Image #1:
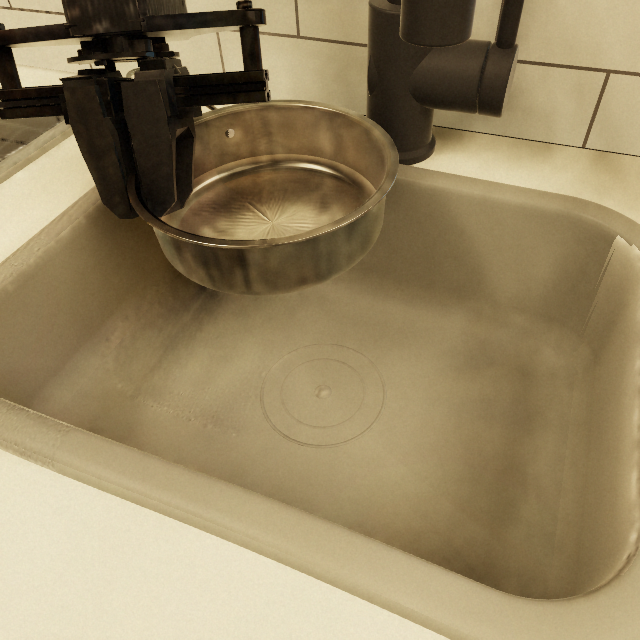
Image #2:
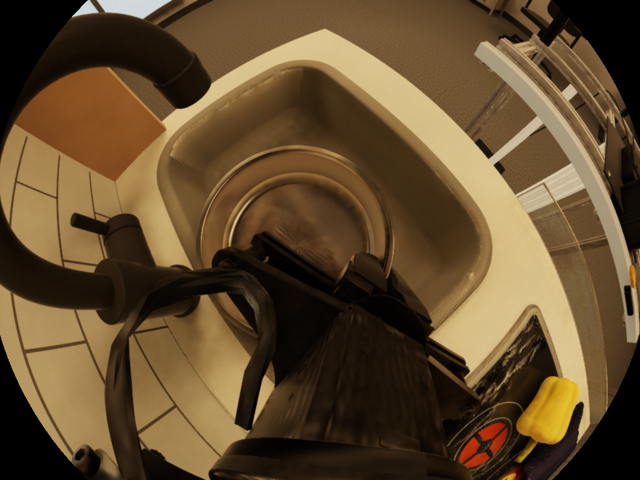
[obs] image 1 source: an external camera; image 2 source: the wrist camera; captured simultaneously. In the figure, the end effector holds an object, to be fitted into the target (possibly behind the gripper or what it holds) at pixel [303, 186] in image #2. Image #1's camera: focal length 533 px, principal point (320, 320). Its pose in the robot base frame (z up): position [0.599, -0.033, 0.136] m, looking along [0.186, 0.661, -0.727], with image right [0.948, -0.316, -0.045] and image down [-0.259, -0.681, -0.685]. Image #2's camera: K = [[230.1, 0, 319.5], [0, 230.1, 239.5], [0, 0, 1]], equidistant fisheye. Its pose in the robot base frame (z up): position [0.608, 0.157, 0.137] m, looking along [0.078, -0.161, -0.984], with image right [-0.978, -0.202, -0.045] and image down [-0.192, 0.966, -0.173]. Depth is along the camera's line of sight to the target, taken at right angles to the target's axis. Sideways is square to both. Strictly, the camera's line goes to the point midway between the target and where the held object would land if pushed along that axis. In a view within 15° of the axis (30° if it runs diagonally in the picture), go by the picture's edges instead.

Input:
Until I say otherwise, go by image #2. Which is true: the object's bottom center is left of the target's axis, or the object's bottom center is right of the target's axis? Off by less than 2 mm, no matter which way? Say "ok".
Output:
left
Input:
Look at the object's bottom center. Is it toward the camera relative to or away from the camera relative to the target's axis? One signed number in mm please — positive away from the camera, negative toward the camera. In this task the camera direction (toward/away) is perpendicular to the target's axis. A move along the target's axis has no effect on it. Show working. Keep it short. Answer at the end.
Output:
Image #2: bottom at (296, 246), target at (303, 186)
Image #1: bottom at (272, 224), target at (311, 283)
Let g be the gap along the axis, d the offset away from image #2's camera, and s the offset to the right in image #2
s ≈ -18.8 mm
In image #2 it looks -31.5 mm out along the axis: 0.41 g + 0.9 d + 0.14 s = -31.5
In image #1 it looks 24.7 mm out along the axis: 0.74 g - 0.42 d - 0.53 s = 24.7
Solving: g = 1.4 mm, d = -32.7 mm
=> -32.7
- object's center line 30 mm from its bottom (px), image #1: (262, 158)
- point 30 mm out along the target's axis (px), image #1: (305, 214)
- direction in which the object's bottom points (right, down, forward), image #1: [0.06, 0.68, 0.73]
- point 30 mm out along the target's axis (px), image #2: (297, 163)
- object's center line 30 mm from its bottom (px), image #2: (287, 236)
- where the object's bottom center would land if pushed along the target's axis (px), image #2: (296, 246)
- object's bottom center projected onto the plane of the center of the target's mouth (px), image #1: (273, 227)
